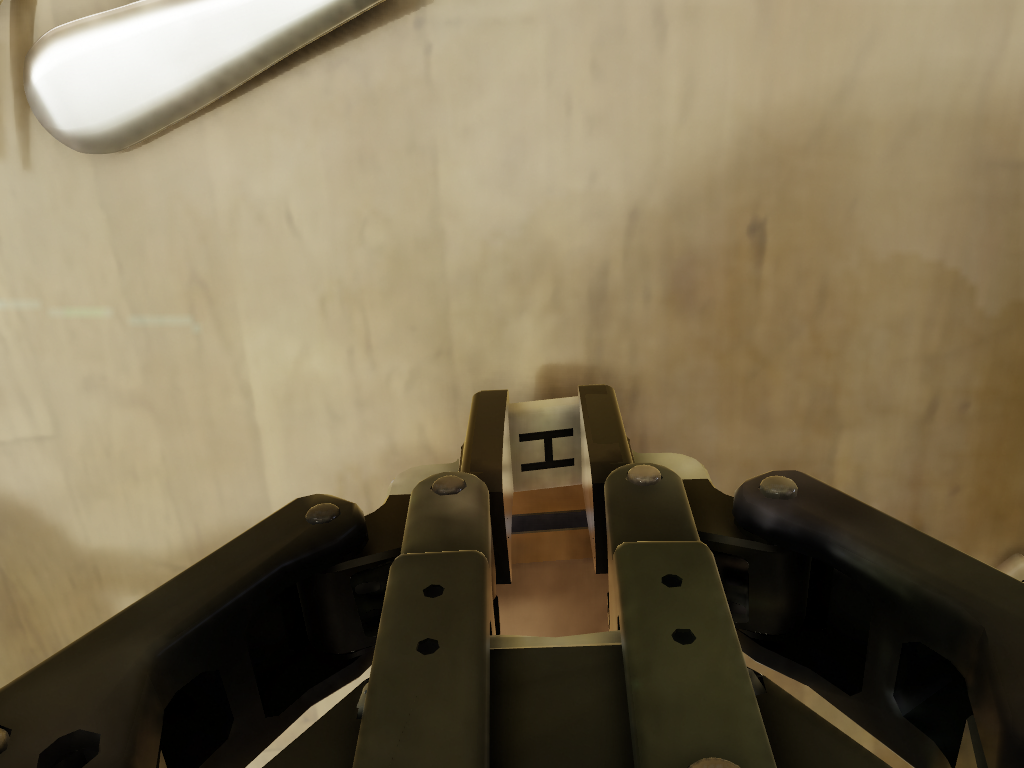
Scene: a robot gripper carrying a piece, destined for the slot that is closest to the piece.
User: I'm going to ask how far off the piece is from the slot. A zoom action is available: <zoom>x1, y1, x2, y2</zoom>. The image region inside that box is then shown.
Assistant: <zoom>450, 380, 630, 560</zoom>
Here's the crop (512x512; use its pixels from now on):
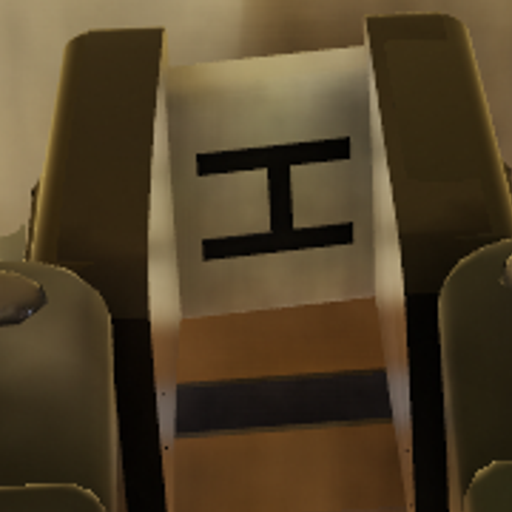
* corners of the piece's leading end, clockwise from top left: (145, 296), (392, 267), (405, 299), (152, 329)
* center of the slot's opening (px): (285, 402)
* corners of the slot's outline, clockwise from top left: (150, 390), (414, 370), (425, 415), (152, 435)
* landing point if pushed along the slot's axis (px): (279, 396)

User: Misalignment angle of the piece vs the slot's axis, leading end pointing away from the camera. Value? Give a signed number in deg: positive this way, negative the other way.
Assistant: 1
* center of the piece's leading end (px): (274, 297)

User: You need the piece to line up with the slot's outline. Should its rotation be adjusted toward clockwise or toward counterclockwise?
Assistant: It should be adjusted toward clockwise.

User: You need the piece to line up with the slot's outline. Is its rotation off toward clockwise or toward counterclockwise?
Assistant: It's off toward counterclockwise.

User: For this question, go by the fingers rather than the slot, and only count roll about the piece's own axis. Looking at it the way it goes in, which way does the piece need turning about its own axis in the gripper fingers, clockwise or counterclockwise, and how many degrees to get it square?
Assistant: 8° clockwise
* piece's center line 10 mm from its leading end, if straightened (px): (268, 180)

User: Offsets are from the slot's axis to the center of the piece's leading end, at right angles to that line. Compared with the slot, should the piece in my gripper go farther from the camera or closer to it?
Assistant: It should go closer to the camera.

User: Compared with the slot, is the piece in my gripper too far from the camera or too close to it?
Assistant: It's too far from the camera.
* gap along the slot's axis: 0.87 cm
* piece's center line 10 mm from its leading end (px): (268, 181)
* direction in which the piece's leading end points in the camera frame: [0.06, 0.91, 0.42]
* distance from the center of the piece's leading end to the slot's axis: 0.10 cm
